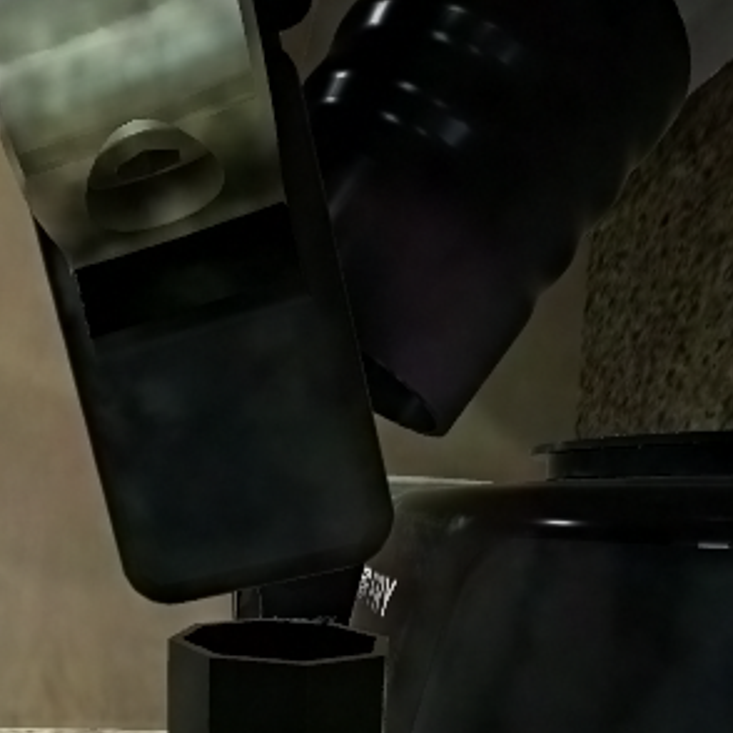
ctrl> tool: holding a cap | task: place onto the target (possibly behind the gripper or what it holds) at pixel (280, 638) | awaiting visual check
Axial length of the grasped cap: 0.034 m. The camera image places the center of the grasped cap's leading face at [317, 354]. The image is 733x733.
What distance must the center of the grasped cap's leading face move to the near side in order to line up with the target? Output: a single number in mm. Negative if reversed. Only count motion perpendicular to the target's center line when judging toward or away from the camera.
-4.6
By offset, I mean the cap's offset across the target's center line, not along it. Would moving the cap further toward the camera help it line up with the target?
No
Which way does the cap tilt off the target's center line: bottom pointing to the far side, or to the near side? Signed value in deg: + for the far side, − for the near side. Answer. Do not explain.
1
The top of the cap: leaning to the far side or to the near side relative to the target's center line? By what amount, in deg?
1° to the near side
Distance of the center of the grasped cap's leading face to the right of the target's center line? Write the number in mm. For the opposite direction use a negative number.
3.0
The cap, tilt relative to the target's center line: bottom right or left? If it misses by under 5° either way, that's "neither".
left
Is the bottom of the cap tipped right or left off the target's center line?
left
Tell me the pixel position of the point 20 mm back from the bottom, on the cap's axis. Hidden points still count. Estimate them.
[435, 173]
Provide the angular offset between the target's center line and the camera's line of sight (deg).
78
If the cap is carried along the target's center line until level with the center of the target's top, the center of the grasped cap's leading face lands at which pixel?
[307, 647]
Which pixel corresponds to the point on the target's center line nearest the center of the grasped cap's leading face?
[288, 363]
